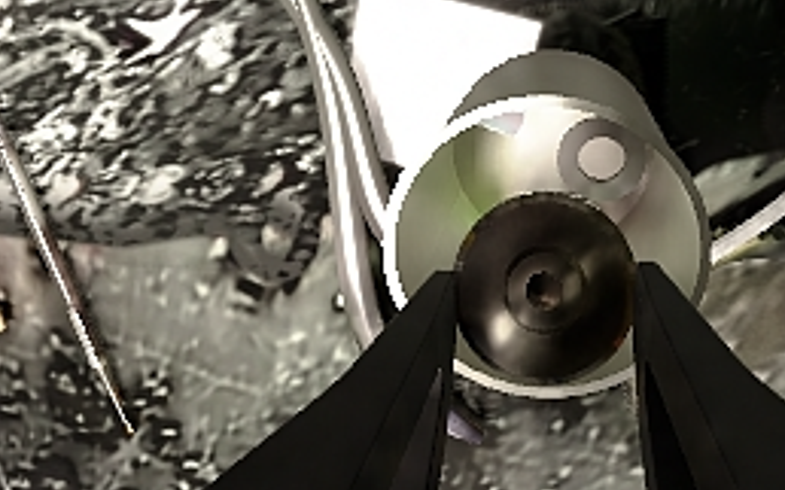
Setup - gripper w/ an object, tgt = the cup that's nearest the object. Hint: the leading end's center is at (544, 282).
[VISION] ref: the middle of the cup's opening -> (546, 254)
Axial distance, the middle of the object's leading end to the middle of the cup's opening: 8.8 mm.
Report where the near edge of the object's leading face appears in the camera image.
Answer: (550, 190)

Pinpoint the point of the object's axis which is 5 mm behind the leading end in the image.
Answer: (544, 288)

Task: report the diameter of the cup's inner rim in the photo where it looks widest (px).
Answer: 306

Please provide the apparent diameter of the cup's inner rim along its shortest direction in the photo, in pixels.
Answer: 279

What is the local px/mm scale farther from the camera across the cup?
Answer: 5.0

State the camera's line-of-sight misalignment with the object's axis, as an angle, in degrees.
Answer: 11

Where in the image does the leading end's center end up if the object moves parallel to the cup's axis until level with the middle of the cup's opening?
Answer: (546, 256)

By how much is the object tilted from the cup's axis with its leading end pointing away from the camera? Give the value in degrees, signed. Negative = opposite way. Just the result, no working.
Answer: 19
